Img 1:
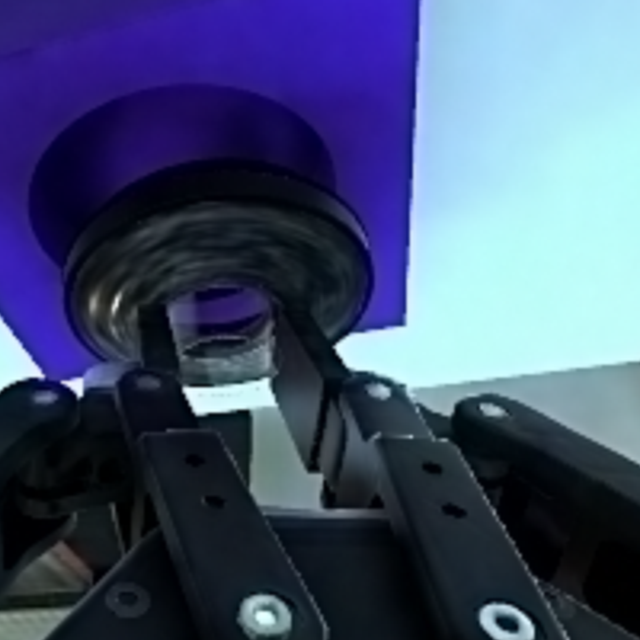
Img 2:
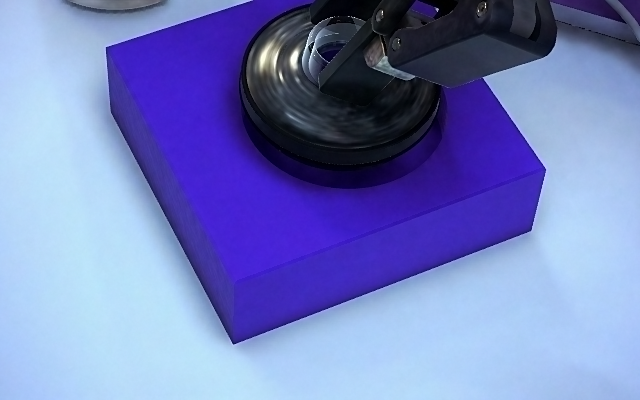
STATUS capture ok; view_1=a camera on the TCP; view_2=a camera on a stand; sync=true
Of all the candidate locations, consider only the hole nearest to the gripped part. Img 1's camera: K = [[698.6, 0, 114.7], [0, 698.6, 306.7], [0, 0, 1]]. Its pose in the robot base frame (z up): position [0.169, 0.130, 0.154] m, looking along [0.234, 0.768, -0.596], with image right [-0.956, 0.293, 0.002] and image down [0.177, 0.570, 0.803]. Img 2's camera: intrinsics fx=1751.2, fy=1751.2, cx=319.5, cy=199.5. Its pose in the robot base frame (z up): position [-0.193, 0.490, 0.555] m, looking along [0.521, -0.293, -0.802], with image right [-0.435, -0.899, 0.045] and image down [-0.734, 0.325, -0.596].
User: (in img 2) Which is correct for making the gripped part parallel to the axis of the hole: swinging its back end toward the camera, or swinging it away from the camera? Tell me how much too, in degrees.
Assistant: 0°
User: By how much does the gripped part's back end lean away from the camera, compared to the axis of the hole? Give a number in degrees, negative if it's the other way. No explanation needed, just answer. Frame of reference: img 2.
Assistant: 0
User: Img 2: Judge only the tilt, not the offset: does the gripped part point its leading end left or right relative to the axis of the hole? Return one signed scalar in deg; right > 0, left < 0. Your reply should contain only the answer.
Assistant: -1
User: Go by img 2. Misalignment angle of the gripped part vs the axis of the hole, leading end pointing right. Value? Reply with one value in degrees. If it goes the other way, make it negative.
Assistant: -1
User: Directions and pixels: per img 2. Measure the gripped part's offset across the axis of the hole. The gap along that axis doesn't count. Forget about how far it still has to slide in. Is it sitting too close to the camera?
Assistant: Yes
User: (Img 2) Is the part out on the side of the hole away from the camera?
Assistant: No
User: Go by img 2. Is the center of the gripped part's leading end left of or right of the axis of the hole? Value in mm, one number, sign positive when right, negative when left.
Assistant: -3
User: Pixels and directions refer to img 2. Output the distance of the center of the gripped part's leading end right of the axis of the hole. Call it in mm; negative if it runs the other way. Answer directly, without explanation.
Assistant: -3
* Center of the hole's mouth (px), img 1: (180, 213)
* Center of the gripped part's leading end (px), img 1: (210, 260)
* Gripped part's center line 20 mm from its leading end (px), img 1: (217, 321)
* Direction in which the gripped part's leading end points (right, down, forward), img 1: [0.00, -0.79, 0.62]
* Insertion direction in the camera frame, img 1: [0.00, -0.80, 0.60]
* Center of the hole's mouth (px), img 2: (344, 106)
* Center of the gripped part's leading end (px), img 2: (338, 100)
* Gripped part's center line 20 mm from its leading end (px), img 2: (342, 66)
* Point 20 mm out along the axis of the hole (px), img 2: (347, 73)
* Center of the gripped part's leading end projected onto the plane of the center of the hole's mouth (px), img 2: (336, 121)
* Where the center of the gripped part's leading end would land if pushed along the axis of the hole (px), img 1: (206, 224)
